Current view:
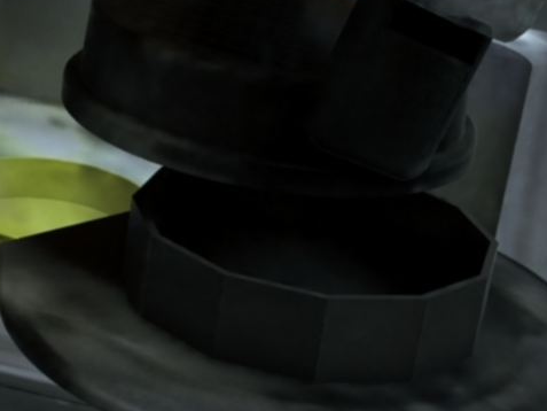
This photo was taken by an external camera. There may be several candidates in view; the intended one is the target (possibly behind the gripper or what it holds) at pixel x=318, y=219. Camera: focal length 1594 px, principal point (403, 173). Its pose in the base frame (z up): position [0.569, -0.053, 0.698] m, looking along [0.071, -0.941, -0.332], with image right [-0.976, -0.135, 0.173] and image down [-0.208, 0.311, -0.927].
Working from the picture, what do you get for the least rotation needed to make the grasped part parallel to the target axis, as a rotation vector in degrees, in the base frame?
[0, 0, 0]
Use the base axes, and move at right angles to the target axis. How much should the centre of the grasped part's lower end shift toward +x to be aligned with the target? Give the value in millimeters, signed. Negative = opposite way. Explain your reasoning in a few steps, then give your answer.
Move to the right ≈ 10.9 mm, along [-0.99, -0.15, 0.00]
Move further from the camera ≈ -18.3 mm, along [0.15, -0.99, 0.00]
x: 10.9 × -0.99 + -18.3 × 0.15 = -13.5 mm
Final answer: -13.5
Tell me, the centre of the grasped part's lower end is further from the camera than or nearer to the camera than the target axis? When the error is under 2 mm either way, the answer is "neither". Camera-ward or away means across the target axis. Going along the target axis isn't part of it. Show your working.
Lower end at (271, 120), target at (318, 219)
Gap along the axis ≈ 10.2 mm
Pushed straight on, it lands at (263, 173)
Its miss has a component of 37.0 px further from the camera
Scale that way ≈ 2.02 px/mm
Offset = 37.0 / 2.02 = 18.3 mm
Final answer: Further
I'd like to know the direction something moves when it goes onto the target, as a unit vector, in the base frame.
[0.00, 0.00, -1.00]
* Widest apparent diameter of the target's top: 368 px
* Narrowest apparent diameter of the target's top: 137 px
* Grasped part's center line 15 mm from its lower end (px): (283, 40)
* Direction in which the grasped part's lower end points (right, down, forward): [-0.17, 0.93, 0.33]
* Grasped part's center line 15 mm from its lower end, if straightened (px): (283, 41)
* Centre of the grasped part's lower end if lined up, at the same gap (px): (327, 164)
